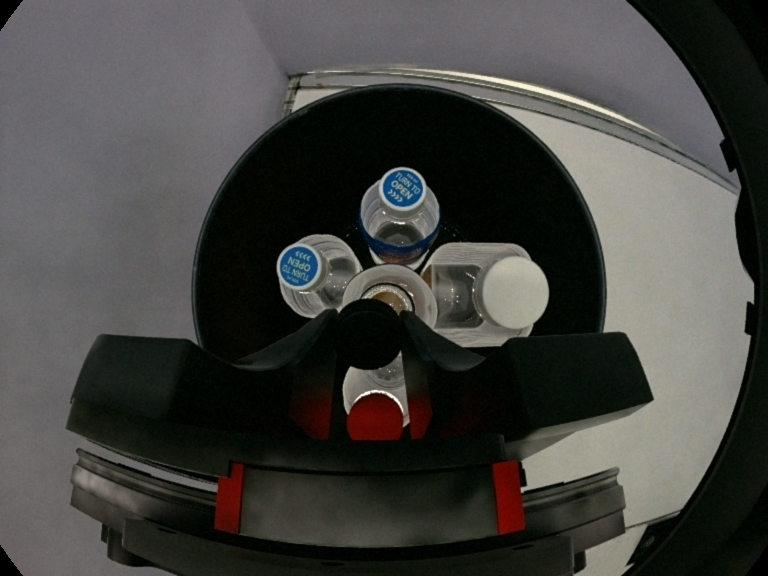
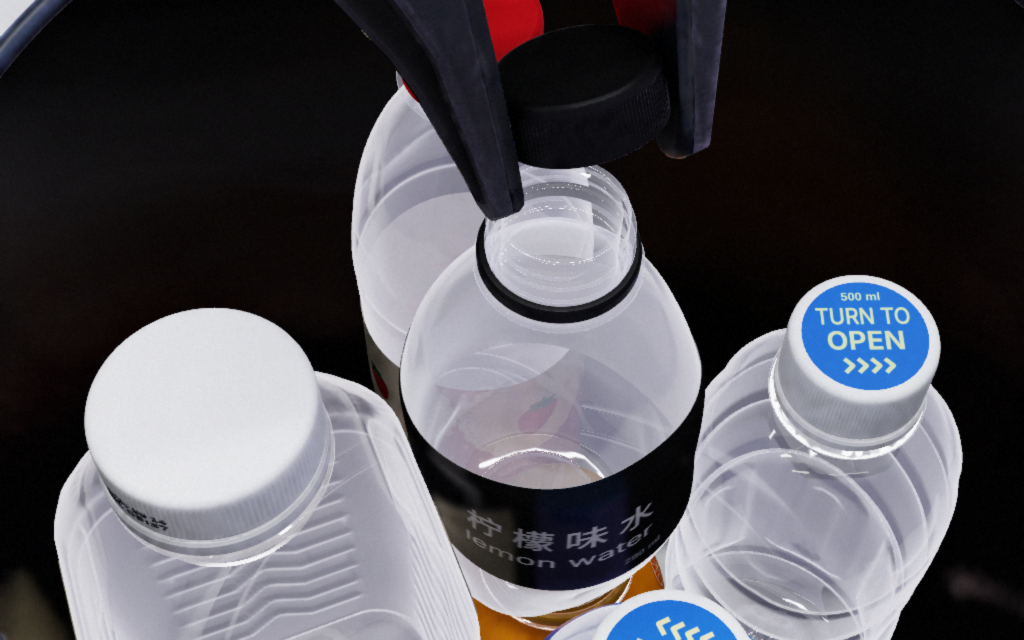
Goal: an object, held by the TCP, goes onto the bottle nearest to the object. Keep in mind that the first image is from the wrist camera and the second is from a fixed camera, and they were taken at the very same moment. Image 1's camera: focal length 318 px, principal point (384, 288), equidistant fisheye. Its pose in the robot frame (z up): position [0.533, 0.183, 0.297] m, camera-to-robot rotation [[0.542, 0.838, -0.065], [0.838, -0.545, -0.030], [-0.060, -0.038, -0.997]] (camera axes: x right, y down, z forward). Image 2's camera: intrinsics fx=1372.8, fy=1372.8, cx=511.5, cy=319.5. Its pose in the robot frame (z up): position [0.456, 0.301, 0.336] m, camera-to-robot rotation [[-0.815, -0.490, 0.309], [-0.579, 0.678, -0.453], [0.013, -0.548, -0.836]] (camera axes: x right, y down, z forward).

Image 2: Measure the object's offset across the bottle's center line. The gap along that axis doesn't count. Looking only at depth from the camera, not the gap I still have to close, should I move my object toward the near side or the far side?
Toward the near side.
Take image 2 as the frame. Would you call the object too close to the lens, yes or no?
No
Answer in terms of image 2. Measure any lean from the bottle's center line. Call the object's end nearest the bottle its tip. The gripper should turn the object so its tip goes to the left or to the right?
So the tip goes to the left.
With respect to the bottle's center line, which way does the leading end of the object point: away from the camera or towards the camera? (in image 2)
towards
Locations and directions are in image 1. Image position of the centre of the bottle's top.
(384, 312)
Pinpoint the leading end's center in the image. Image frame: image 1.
(368, 329)
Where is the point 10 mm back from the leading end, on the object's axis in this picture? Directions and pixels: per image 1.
(367, 340)
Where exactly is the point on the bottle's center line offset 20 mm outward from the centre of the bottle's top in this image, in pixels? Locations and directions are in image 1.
(381, 314)
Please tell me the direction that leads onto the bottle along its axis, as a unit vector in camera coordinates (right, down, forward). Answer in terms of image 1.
[0.06, 0.04, 1.00]
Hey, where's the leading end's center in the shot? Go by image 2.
(584, 122)
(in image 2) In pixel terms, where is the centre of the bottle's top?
(562, 209)
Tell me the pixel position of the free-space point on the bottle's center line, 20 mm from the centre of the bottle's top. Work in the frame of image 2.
(567, 134)
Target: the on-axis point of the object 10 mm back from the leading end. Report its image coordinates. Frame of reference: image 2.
(573, 71)
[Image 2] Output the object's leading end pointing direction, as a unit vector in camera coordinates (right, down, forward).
[0.21, 0.78, 0.60]
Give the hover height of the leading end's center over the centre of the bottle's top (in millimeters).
13.4
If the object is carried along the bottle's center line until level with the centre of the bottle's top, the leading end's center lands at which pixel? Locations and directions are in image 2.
(579, 171)
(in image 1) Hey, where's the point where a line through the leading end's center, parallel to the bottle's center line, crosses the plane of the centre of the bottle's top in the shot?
(371, 326)
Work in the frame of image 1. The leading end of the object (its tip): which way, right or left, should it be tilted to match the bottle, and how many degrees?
Right, 4.8°
